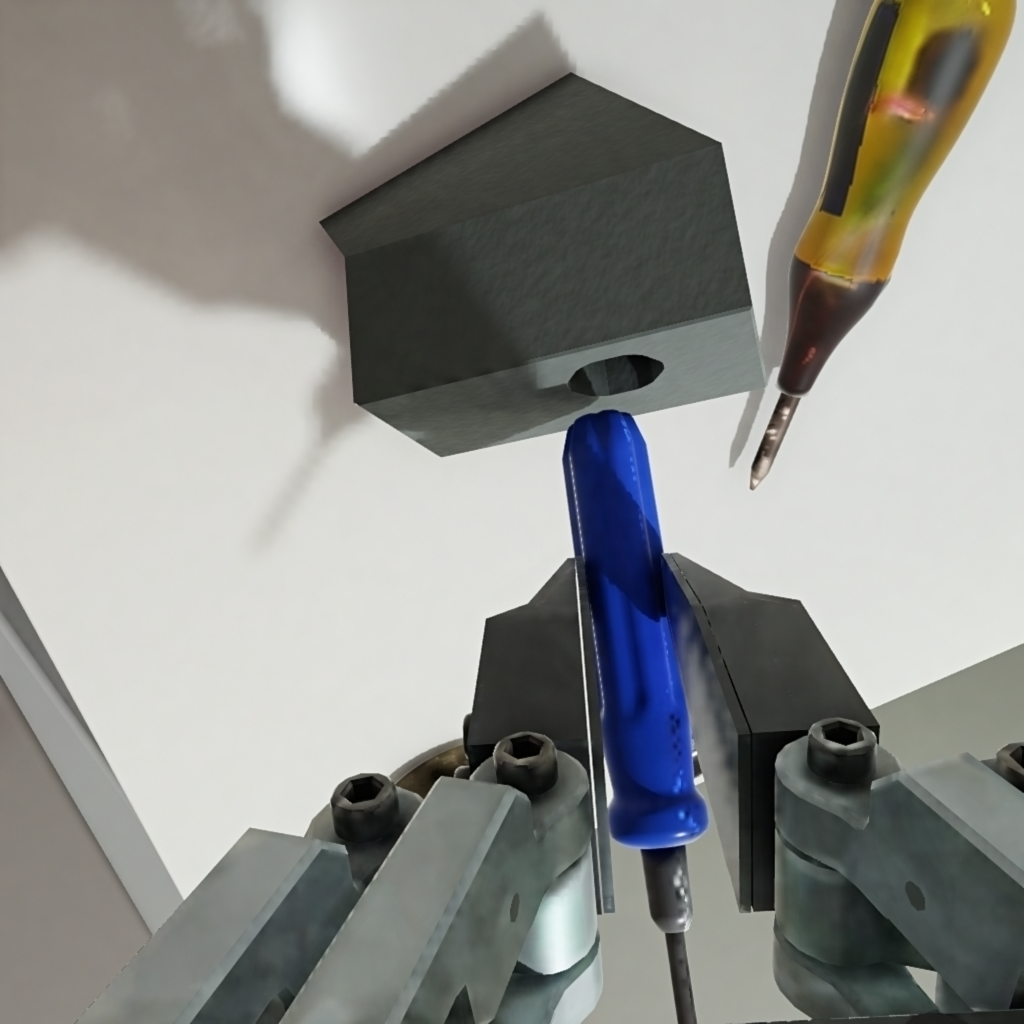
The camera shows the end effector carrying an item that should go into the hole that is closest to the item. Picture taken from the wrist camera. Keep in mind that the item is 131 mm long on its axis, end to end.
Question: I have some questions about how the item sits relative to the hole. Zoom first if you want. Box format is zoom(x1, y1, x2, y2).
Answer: zoom(380, 330, 820, 770)
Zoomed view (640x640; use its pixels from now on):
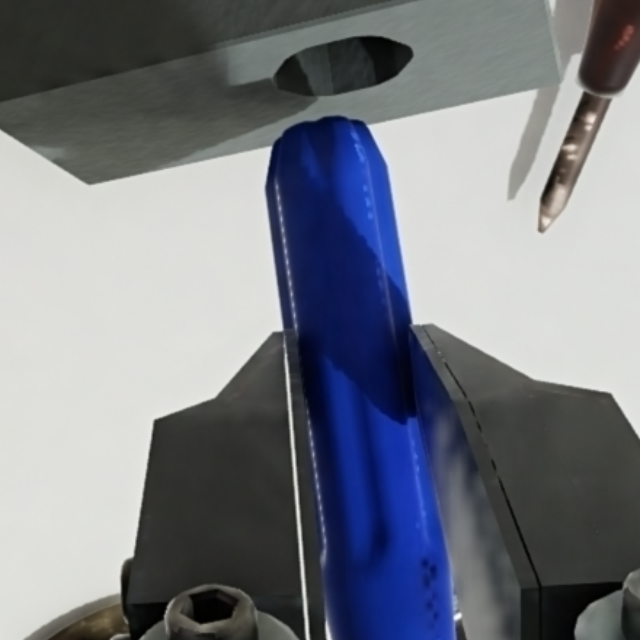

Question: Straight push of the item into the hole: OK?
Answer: No. Move the item 3.5 mm right and 2.7 mm to the near side. Then slide it straight in.

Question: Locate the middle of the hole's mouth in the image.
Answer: [342, 67]

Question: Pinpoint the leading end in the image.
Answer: [319, 127]

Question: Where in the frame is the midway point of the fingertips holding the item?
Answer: [351, 348]

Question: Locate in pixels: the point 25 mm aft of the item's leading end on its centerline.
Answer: [350, 341]

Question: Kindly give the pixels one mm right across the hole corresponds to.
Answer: 8.9

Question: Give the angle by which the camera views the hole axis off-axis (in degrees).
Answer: 67.7°

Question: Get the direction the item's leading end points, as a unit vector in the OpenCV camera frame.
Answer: [-0.11, -0.97, 0.23]

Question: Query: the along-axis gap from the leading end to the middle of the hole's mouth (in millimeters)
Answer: 5.7 mm

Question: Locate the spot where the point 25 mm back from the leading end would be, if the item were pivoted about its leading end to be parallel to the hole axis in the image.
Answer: [348, 340]

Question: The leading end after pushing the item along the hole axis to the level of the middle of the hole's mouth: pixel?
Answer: [312, 81]

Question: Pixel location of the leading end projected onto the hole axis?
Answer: [349, 114]
